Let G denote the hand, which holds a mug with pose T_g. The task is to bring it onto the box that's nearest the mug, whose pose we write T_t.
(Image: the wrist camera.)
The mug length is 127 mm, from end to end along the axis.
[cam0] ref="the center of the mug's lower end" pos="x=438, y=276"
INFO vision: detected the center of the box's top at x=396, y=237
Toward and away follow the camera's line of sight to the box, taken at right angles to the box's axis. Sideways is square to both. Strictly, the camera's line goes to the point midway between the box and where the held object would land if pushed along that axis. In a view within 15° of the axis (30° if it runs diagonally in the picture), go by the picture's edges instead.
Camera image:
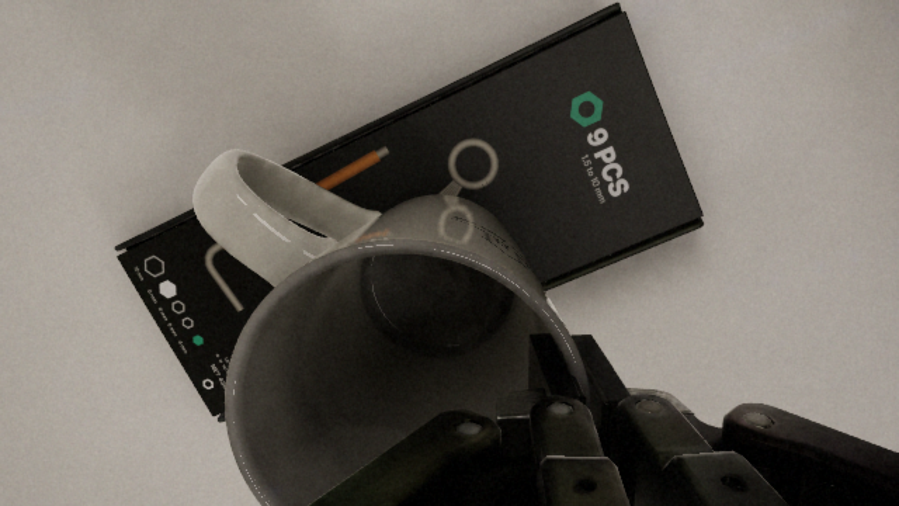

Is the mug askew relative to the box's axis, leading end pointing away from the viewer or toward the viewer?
Away
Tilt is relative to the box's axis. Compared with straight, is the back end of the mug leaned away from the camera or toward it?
Toward the camera
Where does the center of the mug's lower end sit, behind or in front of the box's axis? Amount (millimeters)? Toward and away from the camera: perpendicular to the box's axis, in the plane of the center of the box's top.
5 mm behind
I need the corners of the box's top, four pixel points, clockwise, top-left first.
x=113, y=256, x=626, y=9, x=705, y=217, x=212, y=419
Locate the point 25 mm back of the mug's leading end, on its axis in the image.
x=435, y=293
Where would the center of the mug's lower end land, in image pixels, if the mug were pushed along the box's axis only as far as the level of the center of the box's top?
x=440, y=269
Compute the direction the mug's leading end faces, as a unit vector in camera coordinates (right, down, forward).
[0.04, -0.22, 0.97]
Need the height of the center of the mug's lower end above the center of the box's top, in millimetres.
10
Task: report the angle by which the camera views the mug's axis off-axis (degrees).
15
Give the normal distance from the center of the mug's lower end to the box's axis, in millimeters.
24
